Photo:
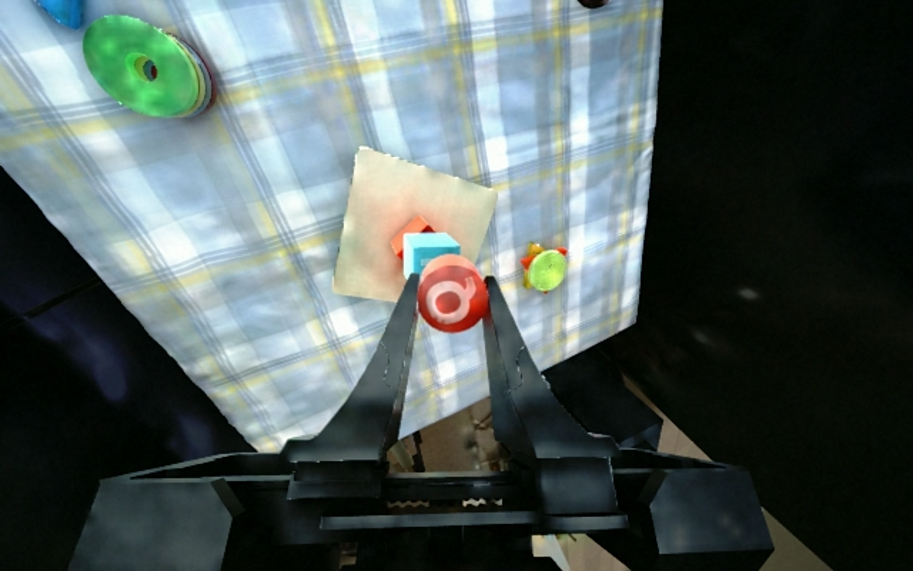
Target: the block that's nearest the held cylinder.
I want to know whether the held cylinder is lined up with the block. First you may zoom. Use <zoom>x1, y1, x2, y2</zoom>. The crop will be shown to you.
<zoom>380, 190, 530, 340</zoom>
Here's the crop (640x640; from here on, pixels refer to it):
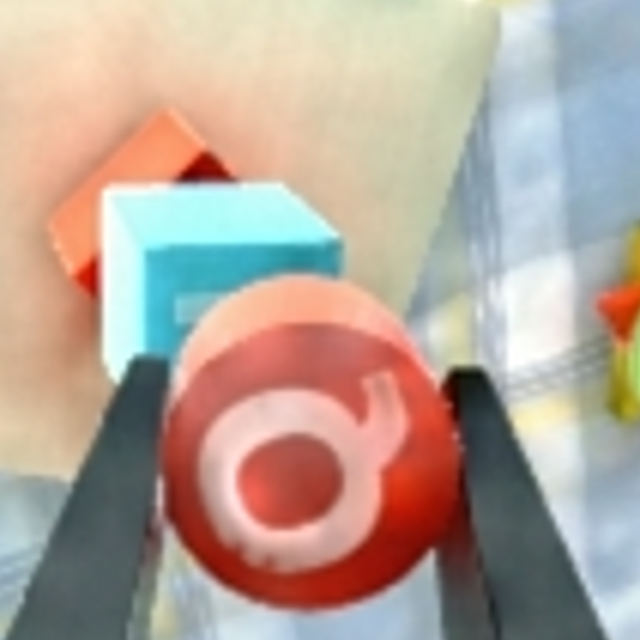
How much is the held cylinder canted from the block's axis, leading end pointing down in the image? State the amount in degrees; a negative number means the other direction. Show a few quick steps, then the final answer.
Leading end at (298, 400)
20 mm back along its center line: (307, 449)
If it were straight, that would be at (354, 475)
The difference has a component of 29.1 px up in the image
At about 8.34 px/mm, that's 29.1 / 8.34 = 3.5 mm
Its rear end leans asin(3.5 / 20) = 10° that way, so its leading end points down in the image
So: +10
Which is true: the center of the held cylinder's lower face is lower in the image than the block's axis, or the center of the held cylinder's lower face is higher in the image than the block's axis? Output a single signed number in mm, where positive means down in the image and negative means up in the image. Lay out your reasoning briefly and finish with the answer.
Leading end at (298, 400), block at (242, 342)
Gap along the axis ≈ 26.9 mm
Pushed straight on, it lands at (240, 322)
Its miss has a component of 20.5 px up in the image
Scale that way ≈ 6.69 px/mm
Offset = 20.5 / 6.69 = 3.1 mm
So: -3.1
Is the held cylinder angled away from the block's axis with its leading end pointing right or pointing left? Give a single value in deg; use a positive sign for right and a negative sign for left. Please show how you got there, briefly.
Leading end at (298, 400)
20 mm back along its center line: (307, 449)
If it were straight, that would be at (354, 475)
The difference has a component of 44.6 px left
At about 8.94 px/mm, that's 44.6 / 8.94 = 5.0 mm
Its rear end leans asin(5.0 / 20) = 14° that way, so its leading end points right
So: +14
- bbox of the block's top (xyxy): [139, 237, 347, 446]
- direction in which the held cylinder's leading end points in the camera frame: [-0.07, -0.26, 0.96]
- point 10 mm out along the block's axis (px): (262, 370)
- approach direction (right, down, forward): [-0.32, -0.41, 0.86]
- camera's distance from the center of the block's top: 17.9 cm
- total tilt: 18°
